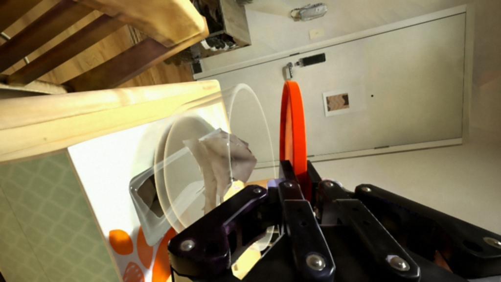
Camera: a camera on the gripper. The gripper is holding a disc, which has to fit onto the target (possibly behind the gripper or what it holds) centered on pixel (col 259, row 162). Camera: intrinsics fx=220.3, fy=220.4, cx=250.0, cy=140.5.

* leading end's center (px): (283, 160)
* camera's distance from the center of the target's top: 21.2 cm
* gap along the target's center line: 20.2 mm
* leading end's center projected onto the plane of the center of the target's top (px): (264, 162)
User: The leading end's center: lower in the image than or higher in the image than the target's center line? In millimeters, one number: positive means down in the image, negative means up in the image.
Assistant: 0.7
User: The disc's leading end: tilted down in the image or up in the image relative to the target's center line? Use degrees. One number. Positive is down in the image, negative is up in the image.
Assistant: -7
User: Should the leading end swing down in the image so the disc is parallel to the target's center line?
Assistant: yes
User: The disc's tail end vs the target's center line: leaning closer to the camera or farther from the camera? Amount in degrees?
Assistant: 13 degrees farther
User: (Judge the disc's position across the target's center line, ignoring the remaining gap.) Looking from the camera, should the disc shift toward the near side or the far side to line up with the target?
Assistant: Near side
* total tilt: 15 degrees
